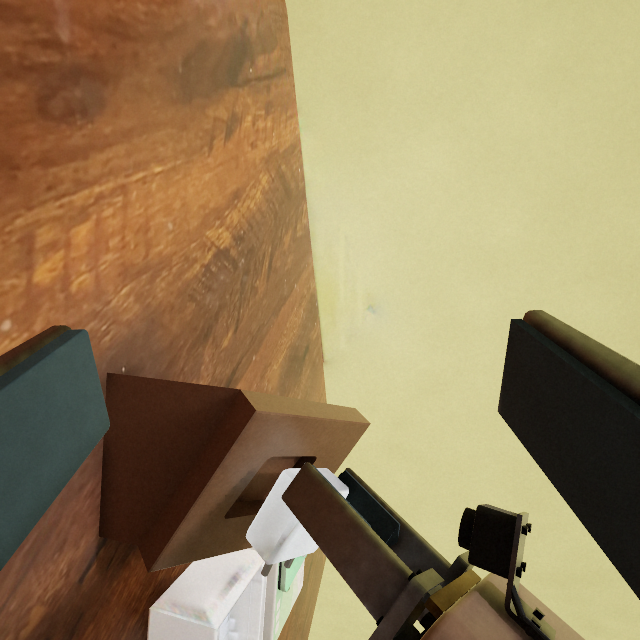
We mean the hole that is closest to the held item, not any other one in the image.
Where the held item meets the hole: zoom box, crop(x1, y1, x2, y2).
crop(180, 370, 360, 550)
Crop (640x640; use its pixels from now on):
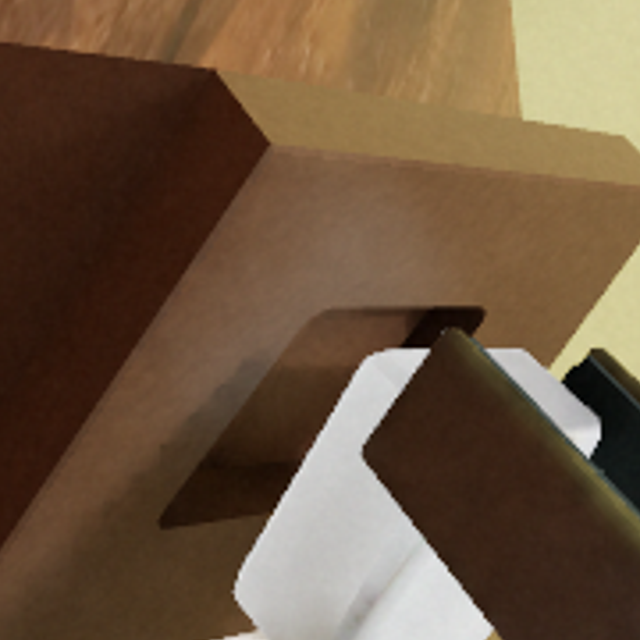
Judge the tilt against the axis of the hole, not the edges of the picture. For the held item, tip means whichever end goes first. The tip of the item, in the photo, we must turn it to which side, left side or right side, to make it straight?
right
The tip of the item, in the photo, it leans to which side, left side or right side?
left
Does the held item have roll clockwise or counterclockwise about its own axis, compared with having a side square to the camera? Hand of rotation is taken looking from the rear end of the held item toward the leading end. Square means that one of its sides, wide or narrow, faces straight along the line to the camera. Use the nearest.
counterclockwise
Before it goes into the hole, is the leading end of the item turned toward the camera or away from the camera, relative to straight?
away
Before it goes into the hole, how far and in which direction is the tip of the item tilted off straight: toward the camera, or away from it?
4° away from the camera
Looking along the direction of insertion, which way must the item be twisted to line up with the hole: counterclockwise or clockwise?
counterclockwise
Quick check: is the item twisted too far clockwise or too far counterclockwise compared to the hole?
clockwise
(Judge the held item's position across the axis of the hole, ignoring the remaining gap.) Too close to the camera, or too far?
Too close.
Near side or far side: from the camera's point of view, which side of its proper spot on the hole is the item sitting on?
Near side
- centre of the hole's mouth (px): (331, 412)
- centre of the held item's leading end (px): (383, 458)
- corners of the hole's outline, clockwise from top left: (304, 307), (492, 306), (354, 499), (150, 531)
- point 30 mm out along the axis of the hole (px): (432, 558)
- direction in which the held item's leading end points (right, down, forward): [-0.68, -0.38, 0.62]
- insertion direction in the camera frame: [-0.59, -0.51, 0.62]
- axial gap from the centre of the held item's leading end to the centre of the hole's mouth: 14 mm
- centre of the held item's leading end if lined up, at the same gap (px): (377, 479)
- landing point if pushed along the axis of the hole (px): (336, 392)
